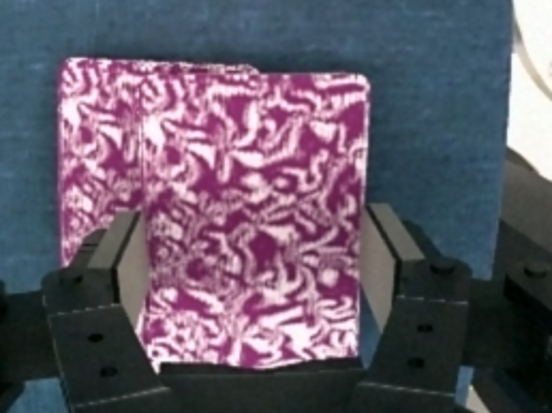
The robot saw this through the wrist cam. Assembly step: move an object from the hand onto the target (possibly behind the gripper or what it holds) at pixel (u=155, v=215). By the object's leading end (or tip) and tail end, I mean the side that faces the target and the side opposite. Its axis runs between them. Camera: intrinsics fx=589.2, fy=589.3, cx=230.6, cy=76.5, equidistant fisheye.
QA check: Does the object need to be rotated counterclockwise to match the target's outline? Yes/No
No
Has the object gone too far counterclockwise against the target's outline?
Yes
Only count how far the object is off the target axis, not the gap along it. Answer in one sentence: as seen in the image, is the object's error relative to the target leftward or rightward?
Its error is rightward.
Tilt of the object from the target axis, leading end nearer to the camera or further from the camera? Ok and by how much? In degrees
Nearer, 5°
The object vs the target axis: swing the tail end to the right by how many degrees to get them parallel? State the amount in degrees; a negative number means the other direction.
-1
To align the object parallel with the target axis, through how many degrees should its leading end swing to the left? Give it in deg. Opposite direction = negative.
-1
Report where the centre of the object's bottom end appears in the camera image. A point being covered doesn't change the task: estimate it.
(253, 239)
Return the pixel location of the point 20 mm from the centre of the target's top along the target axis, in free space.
(145, 237)
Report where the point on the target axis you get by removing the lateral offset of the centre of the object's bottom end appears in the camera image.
(149, 229)
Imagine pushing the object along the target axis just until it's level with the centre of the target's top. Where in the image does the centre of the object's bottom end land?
(252, 225)
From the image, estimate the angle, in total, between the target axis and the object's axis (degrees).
5°
